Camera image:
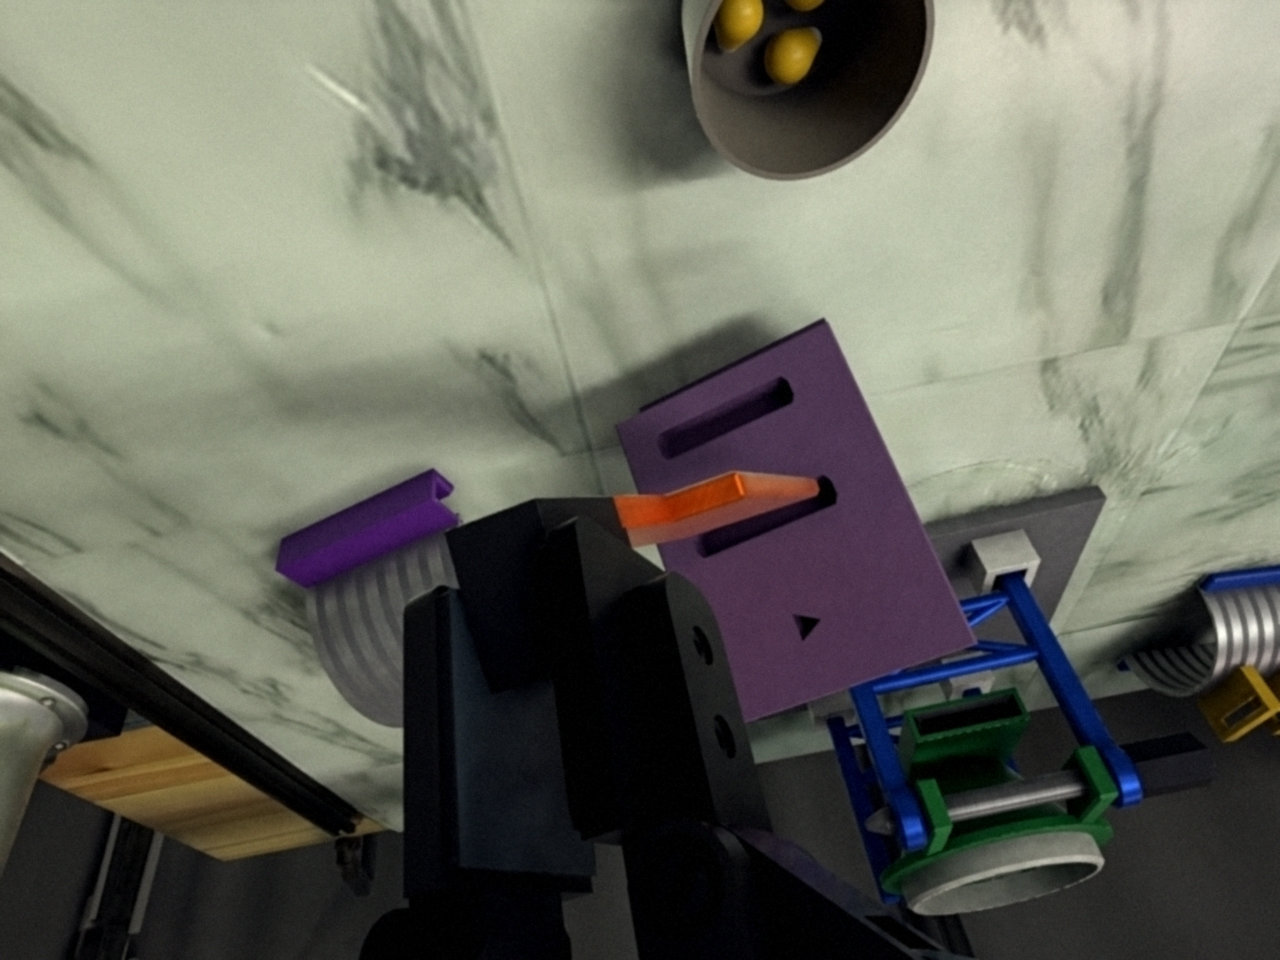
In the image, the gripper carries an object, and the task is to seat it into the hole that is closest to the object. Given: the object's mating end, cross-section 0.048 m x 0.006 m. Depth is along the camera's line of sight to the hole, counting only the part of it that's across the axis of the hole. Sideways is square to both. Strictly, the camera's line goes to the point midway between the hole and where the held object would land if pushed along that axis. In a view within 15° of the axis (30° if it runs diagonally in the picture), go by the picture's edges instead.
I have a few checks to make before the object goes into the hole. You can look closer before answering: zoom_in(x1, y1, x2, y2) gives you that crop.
zoom_in(510, 180, 950, 620)
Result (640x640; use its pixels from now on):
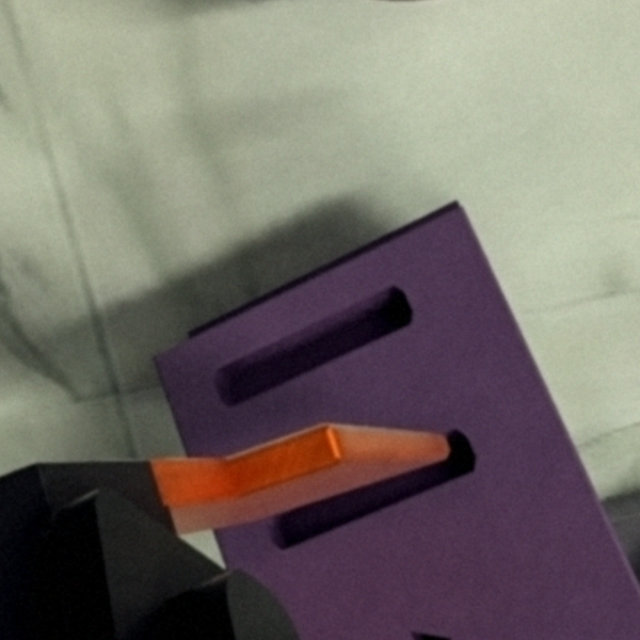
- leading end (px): (345, 477)
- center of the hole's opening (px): (367, 490)
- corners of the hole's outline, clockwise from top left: (261, 511), (462, 425), (480, 468), (276, 552)
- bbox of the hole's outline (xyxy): [261, 425, 480, 552]
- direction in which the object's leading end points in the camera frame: [0.36, 0.01, 0.93]
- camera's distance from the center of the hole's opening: 26.9 cm
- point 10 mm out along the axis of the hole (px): (357, 485)
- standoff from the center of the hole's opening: 0.0200 m
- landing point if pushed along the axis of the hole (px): (366, 489)
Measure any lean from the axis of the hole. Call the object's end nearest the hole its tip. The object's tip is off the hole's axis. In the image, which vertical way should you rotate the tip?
Down
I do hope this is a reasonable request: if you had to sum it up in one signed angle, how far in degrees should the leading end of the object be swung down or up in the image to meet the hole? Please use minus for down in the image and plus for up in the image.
-8°
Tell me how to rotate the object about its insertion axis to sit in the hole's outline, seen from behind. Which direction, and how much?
Counterclockwise, 5 degrees
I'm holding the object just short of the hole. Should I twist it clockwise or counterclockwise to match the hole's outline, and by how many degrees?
Counterclockwise, 5 degrees.
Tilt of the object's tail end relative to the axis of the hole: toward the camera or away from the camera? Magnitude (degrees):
toward, 5 deg
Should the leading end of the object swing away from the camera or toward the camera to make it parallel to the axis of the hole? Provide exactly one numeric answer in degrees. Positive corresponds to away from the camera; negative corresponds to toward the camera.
-5
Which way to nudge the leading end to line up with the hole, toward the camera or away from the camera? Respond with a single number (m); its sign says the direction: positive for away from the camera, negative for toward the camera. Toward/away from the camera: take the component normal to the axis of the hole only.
-0.0004
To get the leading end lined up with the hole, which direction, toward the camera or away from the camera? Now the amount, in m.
toward, 0.0004 m
